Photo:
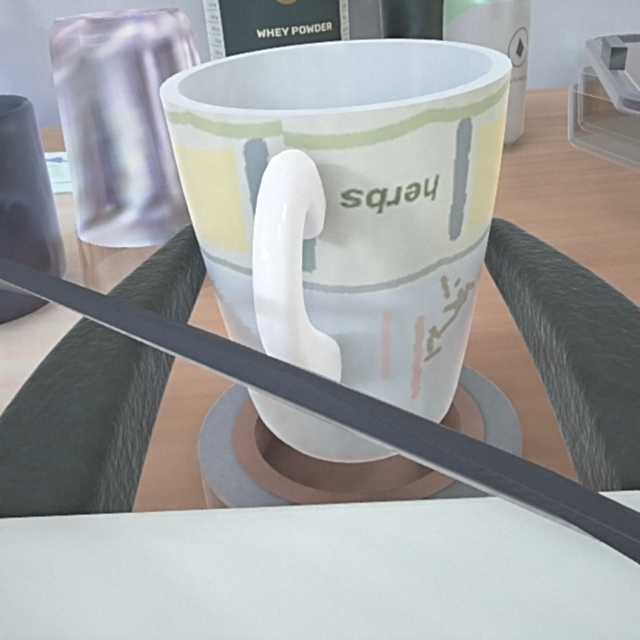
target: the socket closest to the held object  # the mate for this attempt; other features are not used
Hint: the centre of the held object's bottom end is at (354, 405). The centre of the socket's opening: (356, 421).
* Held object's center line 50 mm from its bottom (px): (343, 237)
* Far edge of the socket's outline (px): (353, 367)
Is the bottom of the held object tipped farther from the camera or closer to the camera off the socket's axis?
Farther
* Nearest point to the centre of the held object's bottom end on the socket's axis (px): (355, 404)
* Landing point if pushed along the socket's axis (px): (355, 422)
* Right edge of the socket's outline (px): (460, 416)
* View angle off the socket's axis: 53°
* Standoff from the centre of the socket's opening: 5.8 mm
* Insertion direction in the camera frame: [0.07, 0.88, 0.47]
